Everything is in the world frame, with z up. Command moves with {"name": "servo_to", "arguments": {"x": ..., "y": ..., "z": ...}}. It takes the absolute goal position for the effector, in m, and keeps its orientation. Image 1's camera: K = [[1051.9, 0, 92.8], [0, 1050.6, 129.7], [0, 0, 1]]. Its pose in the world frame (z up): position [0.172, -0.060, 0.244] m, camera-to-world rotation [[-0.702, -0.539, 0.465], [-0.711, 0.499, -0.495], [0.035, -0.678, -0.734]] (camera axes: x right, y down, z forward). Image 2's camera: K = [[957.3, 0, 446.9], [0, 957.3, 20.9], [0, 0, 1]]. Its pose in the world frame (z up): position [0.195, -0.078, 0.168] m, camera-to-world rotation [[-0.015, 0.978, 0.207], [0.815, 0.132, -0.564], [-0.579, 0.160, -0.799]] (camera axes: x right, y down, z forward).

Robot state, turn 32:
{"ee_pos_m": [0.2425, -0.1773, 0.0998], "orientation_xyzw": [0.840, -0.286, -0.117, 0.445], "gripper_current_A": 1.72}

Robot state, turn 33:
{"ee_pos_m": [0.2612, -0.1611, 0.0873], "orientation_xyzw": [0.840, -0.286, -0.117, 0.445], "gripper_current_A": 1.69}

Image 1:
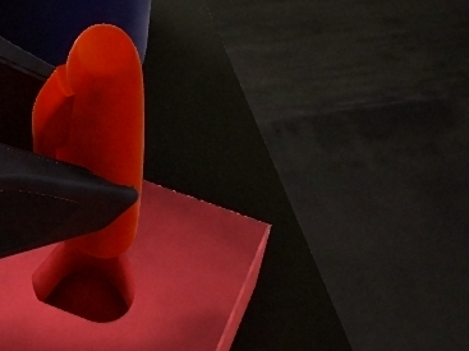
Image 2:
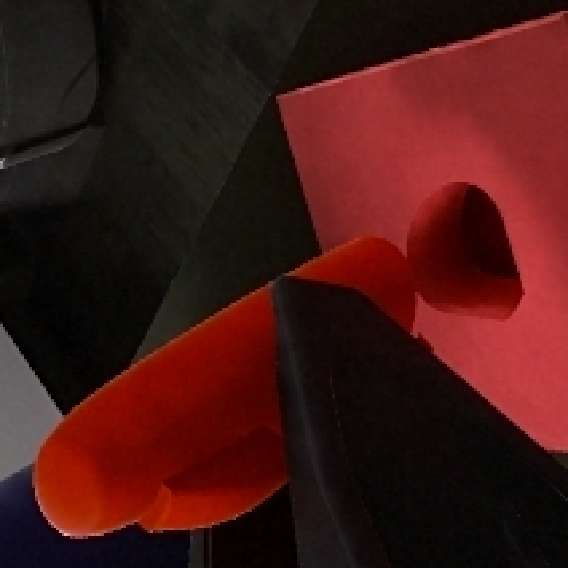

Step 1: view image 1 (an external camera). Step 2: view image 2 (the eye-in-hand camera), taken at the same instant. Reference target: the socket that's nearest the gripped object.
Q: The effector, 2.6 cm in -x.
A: {"name": "servo_to", "arguments": {"x": 0.2352, "y": -0.1611, "z": 0.0873}}
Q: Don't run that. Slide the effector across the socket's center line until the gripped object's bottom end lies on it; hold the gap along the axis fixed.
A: {"name": "servo_to", "arguments": {"x": 0.2611, "y": -0.1612, "z": 0.0873}}
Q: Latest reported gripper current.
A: 1.69 A
